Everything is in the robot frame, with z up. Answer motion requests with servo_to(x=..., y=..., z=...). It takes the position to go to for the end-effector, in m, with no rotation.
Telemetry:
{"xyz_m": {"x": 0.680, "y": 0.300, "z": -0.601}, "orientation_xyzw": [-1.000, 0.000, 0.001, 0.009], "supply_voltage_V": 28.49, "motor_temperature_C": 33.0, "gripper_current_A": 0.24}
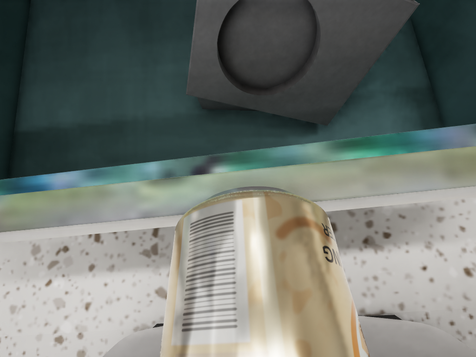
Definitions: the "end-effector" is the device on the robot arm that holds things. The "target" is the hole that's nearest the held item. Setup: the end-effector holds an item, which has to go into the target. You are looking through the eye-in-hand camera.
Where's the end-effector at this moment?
{"x": 0.680, "y": 0.300, "z": -0.601}
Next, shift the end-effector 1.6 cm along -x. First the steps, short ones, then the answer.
Now at {"x": 0.680, "y": 0.300, "z": -0.601}
Move by {"x": -0.016, "y": 0.000, "z": 0.000}
x: 0.680 - 0.016 = 0.664
y: 0.300 + 0.000 = 0.300
z: -0.601 + 0.000 = -0.601
Final answer: servo_to(x=0.664, y=0.300, z=-0.601)
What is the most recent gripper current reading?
0.24 A
